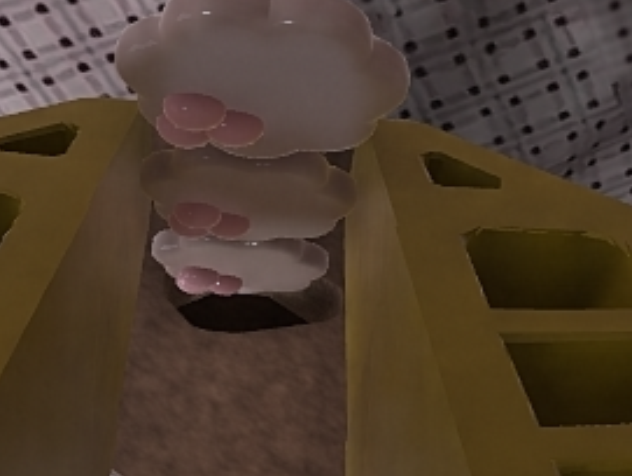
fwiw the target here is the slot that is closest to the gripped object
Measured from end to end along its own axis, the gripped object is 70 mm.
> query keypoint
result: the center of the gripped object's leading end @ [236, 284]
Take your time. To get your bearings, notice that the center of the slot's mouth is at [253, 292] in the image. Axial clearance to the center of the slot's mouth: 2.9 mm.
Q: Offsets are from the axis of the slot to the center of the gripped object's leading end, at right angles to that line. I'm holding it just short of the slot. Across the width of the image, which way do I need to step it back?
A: To the right.

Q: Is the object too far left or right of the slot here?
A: left

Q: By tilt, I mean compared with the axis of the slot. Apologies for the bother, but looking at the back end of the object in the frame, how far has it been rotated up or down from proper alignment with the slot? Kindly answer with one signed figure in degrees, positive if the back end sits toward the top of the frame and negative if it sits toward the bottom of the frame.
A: +5°

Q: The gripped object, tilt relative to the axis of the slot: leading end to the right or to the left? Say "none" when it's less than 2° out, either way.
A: none
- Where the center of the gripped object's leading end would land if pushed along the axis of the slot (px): [235, 288]

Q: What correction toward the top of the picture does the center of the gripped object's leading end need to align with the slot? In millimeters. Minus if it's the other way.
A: -0.4
